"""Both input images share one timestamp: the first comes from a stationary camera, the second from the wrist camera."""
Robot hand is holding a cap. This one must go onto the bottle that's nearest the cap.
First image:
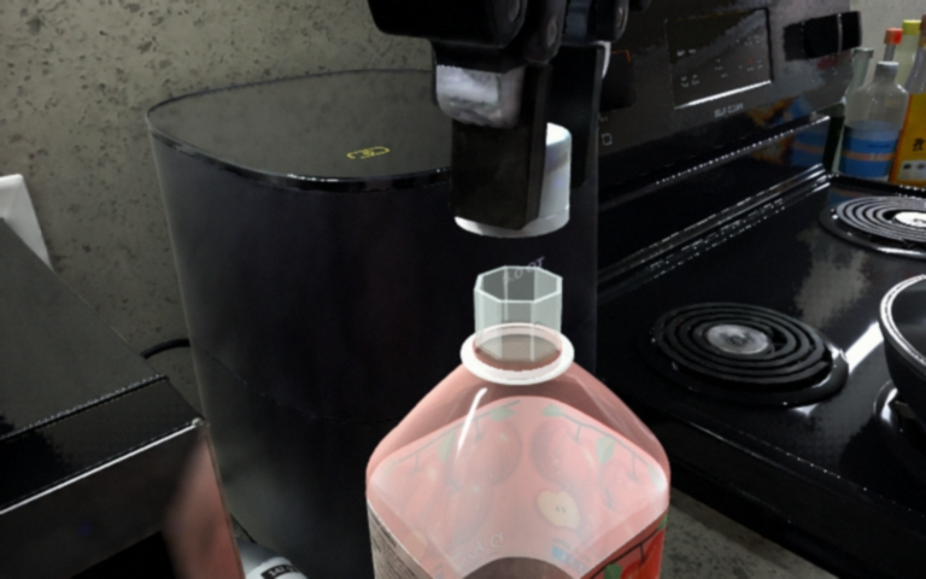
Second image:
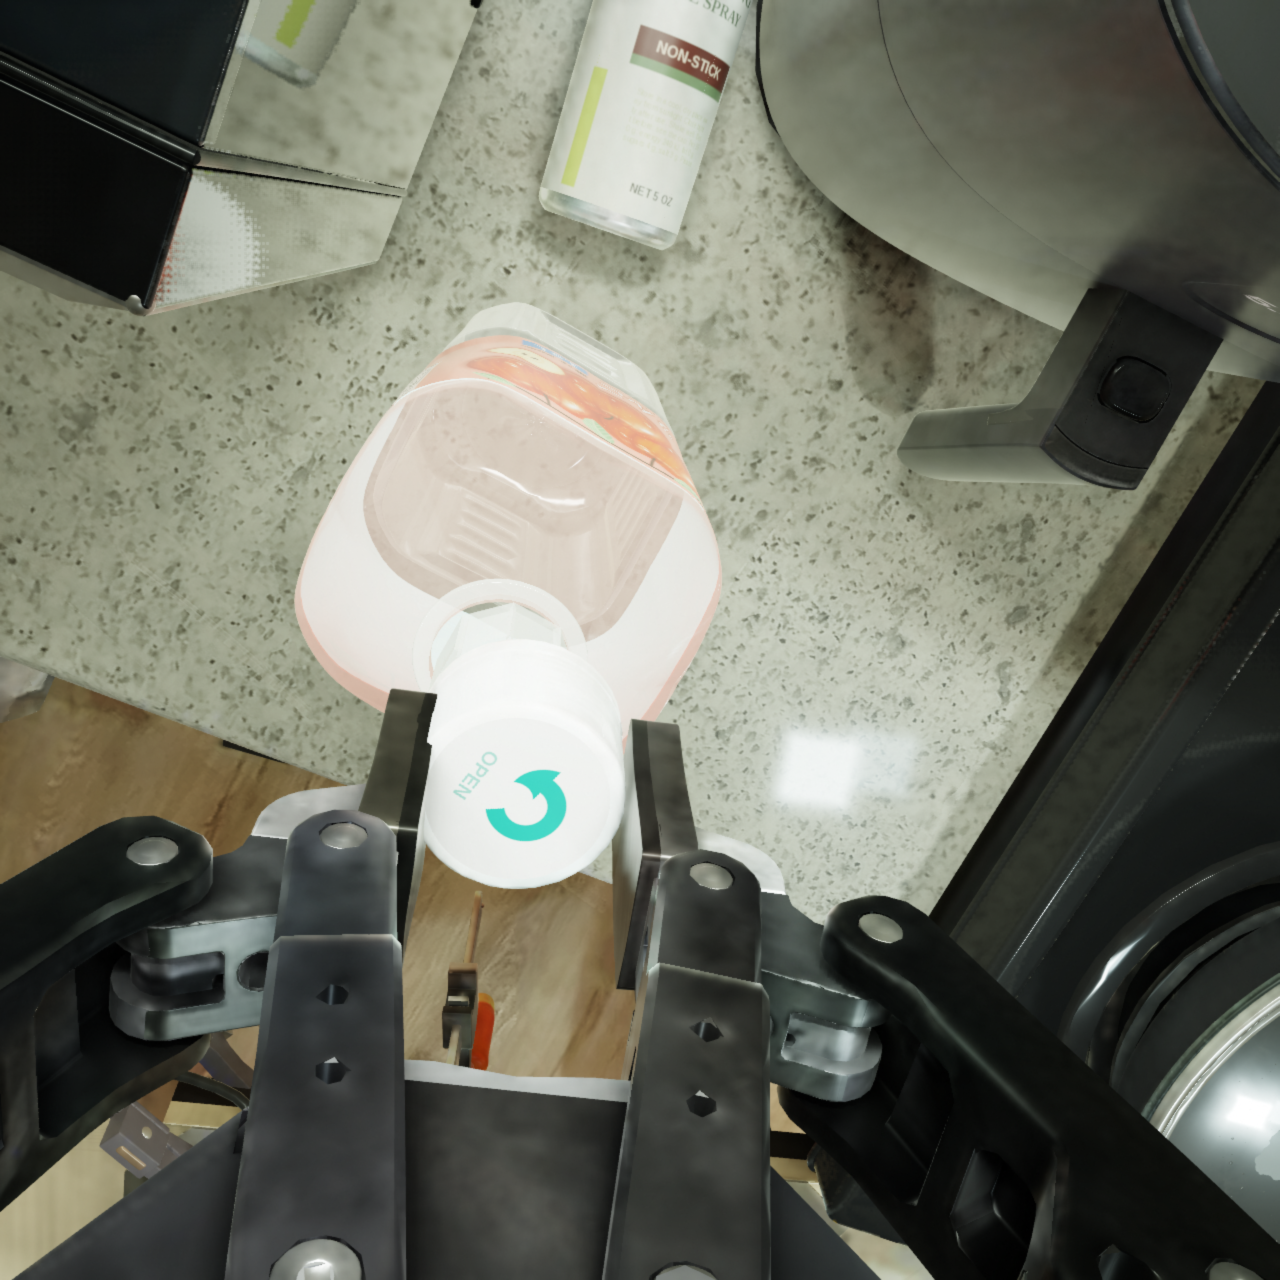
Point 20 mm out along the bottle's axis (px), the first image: (519, 214)
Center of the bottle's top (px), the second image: (502, 705)

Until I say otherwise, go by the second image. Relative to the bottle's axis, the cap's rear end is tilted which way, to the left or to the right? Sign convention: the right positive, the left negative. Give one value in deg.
0

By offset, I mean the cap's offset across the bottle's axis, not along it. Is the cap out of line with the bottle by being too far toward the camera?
Yes

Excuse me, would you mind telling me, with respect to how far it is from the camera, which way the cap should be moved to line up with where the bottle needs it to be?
Farther from the camera
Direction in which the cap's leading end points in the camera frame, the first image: [0.02, 0.90, 0.44]
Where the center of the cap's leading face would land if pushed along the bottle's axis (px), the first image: (511, 276)
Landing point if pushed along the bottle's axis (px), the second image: (525, 686)
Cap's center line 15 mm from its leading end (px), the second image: (518, 773)
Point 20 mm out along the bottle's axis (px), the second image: (496, 756)
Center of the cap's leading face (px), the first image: (511, 217)
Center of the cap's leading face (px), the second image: (522, 728)
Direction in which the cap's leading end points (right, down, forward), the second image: [-0.06, -0.36, 0.93]
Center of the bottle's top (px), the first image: (519, 283)
